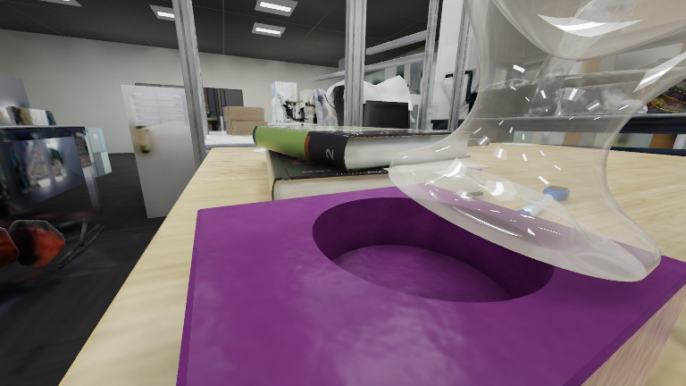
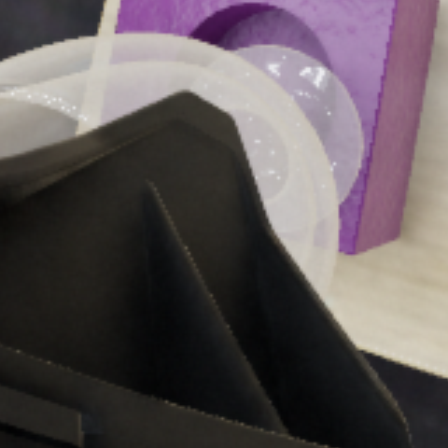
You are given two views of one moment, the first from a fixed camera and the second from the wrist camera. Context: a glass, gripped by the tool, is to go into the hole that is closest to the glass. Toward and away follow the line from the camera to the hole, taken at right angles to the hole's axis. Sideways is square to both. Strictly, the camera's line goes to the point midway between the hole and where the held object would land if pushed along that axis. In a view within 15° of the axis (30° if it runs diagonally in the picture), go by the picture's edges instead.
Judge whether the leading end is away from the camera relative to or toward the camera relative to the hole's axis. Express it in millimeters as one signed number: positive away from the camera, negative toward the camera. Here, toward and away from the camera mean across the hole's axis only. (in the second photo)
-12.5
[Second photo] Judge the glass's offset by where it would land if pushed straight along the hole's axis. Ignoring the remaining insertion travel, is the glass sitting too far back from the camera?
No.
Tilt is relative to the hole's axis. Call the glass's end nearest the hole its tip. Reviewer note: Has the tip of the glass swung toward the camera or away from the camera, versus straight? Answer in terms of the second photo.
The tip has swung 7° away from the camera.
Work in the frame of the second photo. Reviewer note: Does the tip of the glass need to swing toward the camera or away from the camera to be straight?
The tip needs to swing 7° toward the camera.
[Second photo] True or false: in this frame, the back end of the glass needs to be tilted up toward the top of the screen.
True
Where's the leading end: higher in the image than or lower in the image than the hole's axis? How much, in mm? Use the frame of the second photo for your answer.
lower, 13.1 mm
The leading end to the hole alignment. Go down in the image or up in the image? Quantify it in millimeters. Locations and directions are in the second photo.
up, 13.1 mm
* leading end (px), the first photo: (492, 204)
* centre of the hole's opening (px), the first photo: (418, 228)
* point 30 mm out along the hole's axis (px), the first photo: (431, 118)
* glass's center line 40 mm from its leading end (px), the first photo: (579, 34)
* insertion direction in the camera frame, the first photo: [-0.03, 0.96, 0.28]
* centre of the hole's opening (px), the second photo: (248, 96)
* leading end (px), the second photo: (271, 138)
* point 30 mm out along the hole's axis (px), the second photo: (199, 93)
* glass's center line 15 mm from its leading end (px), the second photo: (254, 150)
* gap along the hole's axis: 8.7 mm
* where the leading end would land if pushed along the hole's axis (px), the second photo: (283, 138)
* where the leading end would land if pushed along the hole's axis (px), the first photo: (486, 234)
